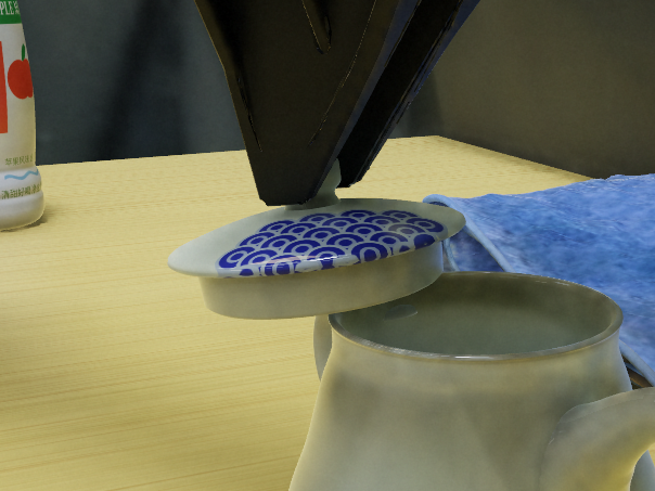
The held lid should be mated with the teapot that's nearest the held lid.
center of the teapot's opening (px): [473, 308]
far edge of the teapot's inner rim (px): [464, 272]

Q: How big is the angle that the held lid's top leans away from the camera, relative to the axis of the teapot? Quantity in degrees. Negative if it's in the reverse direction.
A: +3

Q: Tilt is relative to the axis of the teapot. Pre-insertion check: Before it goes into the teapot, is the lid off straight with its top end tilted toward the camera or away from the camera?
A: Its top end is tilted 3° away from the camera.

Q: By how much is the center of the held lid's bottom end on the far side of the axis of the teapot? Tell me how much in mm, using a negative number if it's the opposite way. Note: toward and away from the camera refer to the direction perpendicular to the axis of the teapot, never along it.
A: +2.2
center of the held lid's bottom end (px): [324, 287]
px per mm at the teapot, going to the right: 4.7

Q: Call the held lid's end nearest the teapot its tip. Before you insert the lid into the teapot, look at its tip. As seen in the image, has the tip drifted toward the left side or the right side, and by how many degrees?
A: The right side, 6 degrees

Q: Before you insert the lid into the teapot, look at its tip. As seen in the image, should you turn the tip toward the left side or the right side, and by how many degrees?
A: The left side, 6 degrees
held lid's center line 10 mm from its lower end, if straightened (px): [323, 242]
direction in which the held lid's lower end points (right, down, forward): [0.13, 0.97, 0.20]
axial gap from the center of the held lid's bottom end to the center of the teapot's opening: 4.5 mm
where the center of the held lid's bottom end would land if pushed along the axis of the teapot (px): [325, 308]
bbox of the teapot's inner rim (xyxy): [337, 272, 612, 354]

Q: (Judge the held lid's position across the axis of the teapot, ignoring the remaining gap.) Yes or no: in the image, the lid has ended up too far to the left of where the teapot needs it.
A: Yes
